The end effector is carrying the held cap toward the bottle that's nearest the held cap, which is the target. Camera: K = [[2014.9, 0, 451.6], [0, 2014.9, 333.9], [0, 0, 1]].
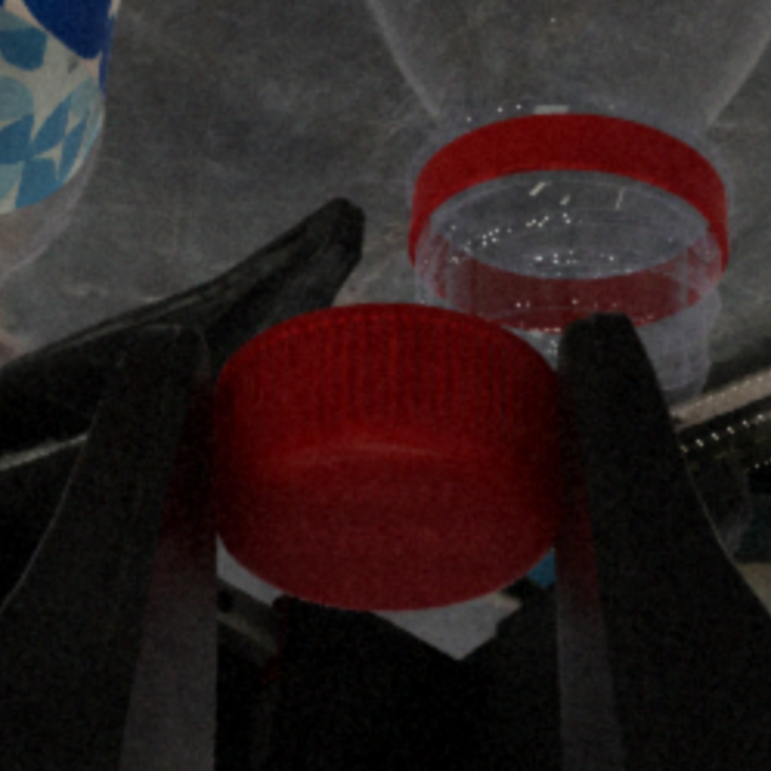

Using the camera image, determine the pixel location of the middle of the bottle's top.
x=564, y=374

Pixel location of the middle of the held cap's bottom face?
x=389, y=405

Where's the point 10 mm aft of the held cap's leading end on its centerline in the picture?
x=387, y=509

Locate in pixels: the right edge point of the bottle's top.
x=708, y=381

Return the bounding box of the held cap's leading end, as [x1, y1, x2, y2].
[215, 301, 563, 495]

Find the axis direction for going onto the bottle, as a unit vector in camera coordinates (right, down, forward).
[0.05, -0.87, 0.49]

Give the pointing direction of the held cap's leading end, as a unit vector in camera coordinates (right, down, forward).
[-0.01, -0.81, 0.58]

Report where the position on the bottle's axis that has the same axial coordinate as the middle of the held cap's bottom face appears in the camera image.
x=562, y=432

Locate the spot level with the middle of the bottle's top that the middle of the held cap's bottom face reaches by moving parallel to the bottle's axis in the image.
x=393, y=345

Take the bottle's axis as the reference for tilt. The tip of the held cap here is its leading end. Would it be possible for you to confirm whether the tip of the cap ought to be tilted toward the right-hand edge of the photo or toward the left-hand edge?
It ought to be tilted toward the right-hand edge.

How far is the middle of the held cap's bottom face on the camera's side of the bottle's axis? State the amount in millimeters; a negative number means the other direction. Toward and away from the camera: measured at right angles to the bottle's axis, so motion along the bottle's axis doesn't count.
3

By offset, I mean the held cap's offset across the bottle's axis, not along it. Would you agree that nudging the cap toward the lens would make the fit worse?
Yes

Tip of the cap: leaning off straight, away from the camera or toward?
Away
